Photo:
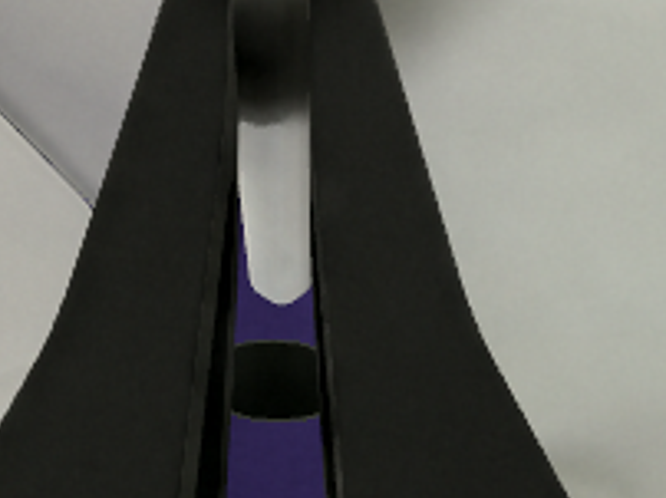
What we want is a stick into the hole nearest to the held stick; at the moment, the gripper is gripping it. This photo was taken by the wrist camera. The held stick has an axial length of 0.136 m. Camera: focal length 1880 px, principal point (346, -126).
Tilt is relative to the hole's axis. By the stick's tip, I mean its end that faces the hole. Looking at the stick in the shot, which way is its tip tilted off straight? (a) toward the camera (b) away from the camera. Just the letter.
b
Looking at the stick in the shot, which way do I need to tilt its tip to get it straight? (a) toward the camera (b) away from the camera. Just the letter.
a
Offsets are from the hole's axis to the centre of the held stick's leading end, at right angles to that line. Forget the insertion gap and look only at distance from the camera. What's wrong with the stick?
Too close to the camera.
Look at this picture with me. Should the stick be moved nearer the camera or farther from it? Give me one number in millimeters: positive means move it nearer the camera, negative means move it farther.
-2 mm
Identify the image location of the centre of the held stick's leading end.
(282, 291)
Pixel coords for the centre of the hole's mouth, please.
(274, 379)
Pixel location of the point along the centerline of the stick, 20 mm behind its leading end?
(278, 180)
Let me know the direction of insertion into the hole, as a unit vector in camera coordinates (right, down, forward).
[-0.08, 0.85, 0.51]
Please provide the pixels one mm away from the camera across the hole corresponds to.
8.1
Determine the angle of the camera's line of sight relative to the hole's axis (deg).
44
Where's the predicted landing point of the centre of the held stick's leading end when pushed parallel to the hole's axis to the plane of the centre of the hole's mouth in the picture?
(274, 394)
